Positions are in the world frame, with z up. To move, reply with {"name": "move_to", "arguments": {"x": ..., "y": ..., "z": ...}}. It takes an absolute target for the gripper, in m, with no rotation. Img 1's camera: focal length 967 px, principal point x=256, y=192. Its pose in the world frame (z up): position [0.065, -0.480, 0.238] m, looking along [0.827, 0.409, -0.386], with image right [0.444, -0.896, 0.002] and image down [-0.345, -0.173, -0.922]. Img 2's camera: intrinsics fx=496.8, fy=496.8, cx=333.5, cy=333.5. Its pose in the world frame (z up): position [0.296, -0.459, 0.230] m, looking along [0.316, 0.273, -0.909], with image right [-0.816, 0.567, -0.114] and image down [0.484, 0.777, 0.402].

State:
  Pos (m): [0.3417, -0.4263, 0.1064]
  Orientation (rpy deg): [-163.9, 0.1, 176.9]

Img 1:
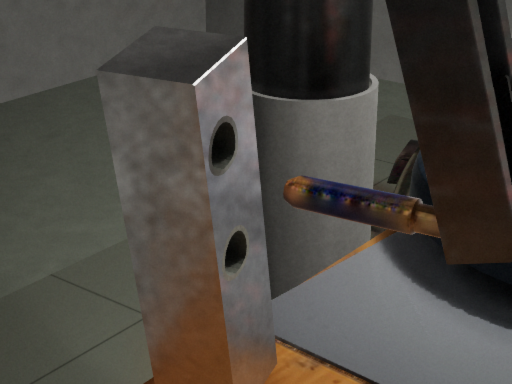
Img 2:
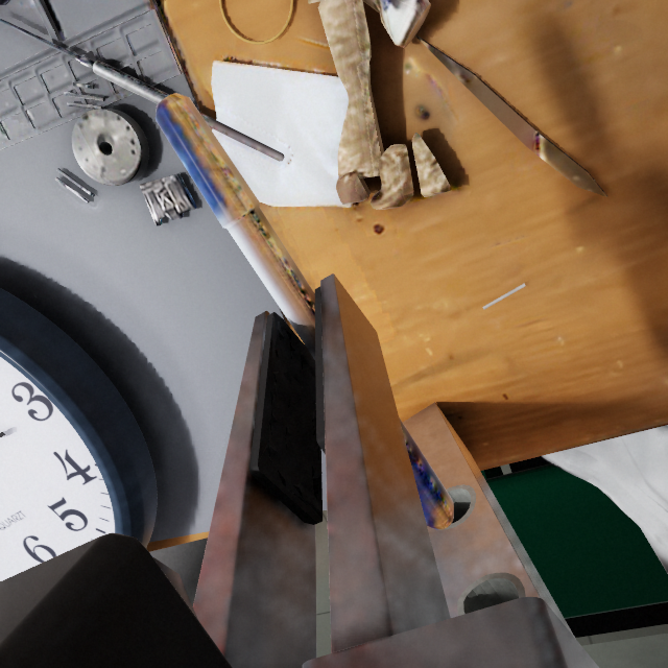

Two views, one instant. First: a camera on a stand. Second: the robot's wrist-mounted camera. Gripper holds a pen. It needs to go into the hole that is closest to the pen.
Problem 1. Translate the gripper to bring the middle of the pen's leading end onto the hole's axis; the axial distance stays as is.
{"name": "move_to", "arguments": {"x": 0.3404, "y": -0.4263, "z": 0.1184}}
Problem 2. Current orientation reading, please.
[-163.9, 0.1, 176.9]
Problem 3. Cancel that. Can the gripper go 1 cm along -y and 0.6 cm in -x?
{"name": "move_to", "arguments": {"x": 0.3357, "y": -0.4363, "z": 0.1064}}
